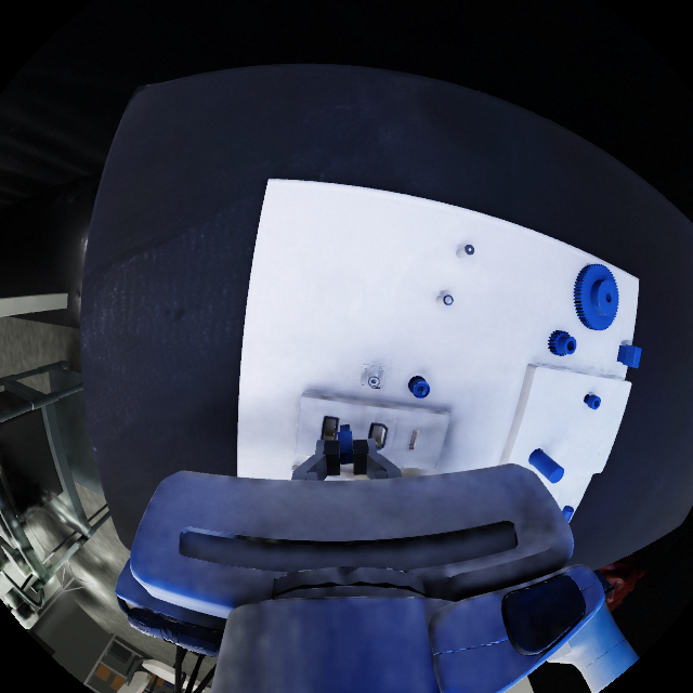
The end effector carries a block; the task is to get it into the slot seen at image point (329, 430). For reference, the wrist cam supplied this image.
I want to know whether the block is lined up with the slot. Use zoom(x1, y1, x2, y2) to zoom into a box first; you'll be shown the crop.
zoom(280, 390, 390, 500)
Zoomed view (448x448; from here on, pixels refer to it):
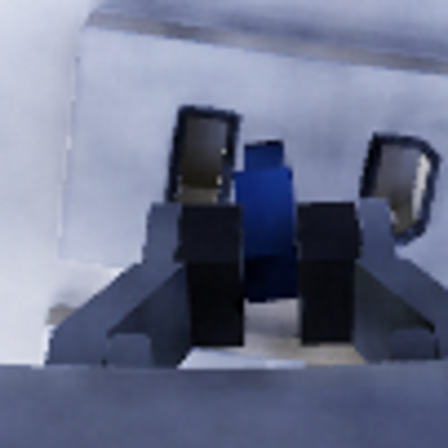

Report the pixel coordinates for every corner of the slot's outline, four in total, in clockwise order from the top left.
[187, 115], [229, 121], [215, 214], [174, 208]

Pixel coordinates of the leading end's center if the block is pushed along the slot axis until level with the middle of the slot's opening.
[271, 153]

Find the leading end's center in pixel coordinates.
[271, 184]

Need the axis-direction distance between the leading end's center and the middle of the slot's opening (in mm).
13 mm

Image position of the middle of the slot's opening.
[201, 165]

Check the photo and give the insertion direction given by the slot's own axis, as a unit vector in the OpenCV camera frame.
[0.01, -0.14, 0.99]

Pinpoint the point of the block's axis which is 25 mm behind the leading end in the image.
[270, 273]

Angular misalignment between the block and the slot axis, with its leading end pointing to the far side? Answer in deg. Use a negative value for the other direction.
-9

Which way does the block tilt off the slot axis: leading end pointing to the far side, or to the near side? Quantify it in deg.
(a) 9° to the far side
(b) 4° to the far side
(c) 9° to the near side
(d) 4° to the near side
c

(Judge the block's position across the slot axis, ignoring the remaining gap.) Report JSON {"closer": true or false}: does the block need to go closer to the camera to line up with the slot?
{"closer": false}

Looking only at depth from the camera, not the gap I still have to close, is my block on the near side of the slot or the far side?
It's on the near side.

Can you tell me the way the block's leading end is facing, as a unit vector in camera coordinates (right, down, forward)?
[0.00, -0.30, 0.95]

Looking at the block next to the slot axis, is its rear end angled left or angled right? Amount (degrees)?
right, 1°

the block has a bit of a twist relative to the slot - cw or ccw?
ccw

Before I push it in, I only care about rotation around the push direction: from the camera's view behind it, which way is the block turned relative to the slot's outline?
Counterclockwise

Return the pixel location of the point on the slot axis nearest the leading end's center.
[196, 197]
